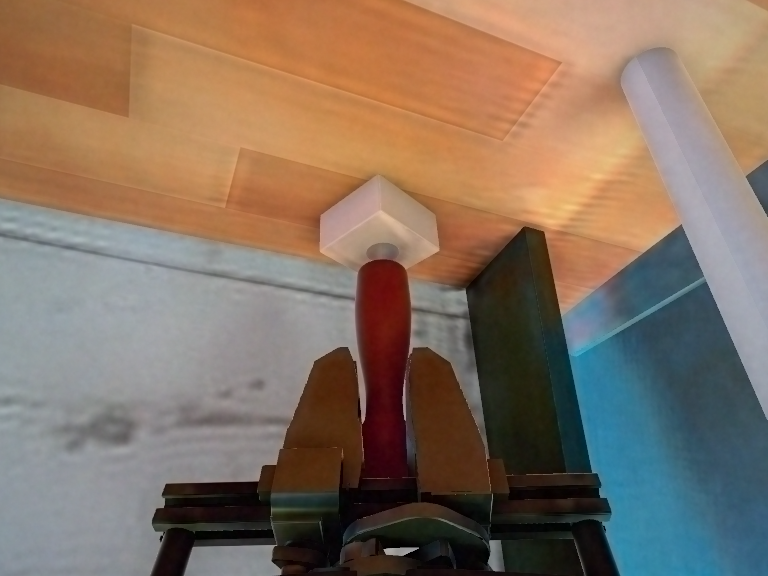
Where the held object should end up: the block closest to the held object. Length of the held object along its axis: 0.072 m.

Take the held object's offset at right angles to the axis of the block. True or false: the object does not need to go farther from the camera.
True
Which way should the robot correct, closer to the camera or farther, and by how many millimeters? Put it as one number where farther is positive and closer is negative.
-4.4 mm
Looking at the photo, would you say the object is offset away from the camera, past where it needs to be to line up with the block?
Yes
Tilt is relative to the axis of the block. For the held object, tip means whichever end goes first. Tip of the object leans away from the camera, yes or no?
Yes
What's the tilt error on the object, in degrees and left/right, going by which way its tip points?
2° right
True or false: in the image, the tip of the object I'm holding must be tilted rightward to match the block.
False
